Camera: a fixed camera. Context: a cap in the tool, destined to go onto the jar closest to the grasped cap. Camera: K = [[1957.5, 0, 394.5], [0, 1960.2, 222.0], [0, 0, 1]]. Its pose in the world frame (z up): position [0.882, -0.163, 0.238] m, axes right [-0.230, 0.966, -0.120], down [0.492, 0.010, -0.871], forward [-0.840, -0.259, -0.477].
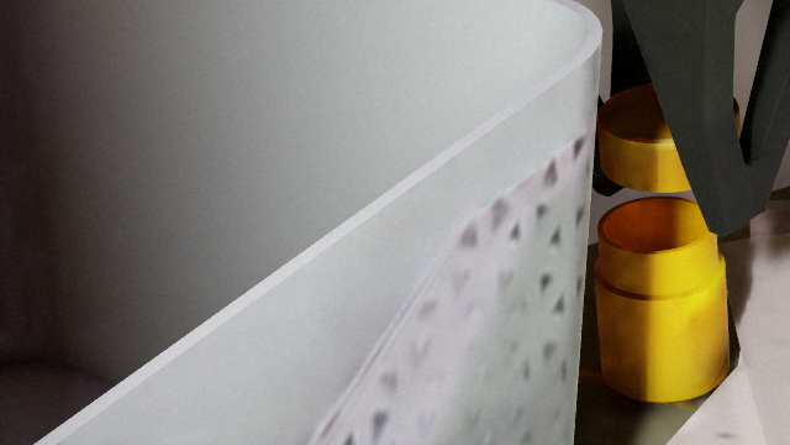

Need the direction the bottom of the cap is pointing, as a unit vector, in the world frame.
[-0.01, 0.01, -1.00]

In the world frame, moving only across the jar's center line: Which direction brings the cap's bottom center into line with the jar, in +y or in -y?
-y

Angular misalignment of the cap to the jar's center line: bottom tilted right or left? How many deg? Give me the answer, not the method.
Right, 1°

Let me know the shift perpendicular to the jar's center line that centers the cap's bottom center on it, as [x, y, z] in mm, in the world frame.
[0.3, -3.7, 0.0]
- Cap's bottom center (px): x=670, y=158
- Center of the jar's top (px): x=656, y=224
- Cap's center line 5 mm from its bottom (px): x=669, y=136
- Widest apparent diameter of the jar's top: 118 px
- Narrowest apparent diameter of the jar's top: 58 px
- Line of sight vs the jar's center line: 61°
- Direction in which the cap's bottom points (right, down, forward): [0.13, 0.87, 0.48]
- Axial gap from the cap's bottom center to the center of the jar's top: 15.2 mm
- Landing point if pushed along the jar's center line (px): x=674, y=223
